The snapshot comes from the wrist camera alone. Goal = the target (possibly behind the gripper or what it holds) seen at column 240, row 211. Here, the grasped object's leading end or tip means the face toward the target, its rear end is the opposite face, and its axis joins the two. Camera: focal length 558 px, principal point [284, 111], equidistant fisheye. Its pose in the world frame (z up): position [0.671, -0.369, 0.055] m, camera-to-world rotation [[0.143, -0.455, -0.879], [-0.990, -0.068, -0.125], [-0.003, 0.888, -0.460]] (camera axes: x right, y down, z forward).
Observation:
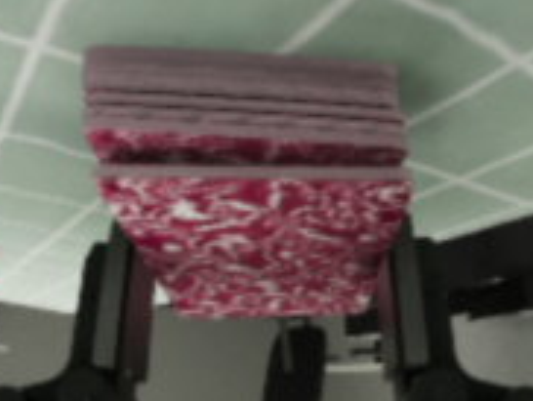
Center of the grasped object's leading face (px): [261, 254]
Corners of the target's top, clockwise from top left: [75, 124], [416, 140], [329, 254], [144, 247]
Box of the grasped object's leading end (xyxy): [93, 160, 397, 305]
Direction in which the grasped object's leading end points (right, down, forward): [0.00, -0.81, 0.59]
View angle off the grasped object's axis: 68°
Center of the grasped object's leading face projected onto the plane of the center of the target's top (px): [262, 216]
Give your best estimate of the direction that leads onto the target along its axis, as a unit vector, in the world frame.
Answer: [0.00, 0.00, -1.00]
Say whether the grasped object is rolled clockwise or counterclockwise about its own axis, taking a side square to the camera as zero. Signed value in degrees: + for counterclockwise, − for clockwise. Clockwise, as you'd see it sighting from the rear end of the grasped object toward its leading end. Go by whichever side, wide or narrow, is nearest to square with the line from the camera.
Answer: 4
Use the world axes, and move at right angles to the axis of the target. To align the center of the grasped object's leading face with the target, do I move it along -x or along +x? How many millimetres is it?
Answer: Can't tell exactly from this view: somewhere between 1.0 mm +x and 12.0 mm +x. A closer look or another angle would help.
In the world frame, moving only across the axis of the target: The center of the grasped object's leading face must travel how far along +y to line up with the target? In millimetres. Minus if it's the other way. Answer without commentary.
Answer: 5.6
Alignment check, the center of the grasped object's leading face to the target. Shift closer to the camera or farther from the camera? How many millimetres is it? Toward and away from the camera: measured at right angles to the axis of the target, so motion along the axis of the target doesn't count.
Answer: Hard to tell from this view: somewhere between 8.0 mm closer and 2.0 mm farther. I'd look again from closer, or from another side.
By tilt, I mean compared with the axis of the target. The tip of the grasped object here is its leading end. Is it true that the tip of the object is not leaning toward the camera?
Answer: Yes
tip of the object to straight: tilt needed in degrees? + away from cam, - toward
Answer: -9°
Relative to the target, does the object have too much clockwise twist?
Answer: No.
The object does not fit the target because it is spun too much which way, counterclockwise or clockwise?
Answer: counterclockwise
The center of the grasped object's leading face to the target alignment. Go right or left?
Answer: Left
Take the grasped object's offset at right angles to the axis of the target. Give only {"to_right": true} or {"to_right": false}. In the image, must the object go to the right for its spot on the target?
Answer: {"to_right": false}
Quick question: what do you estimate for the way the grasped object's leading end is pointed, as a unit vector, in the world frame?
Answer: [-0.15, -0.02, -0.99]
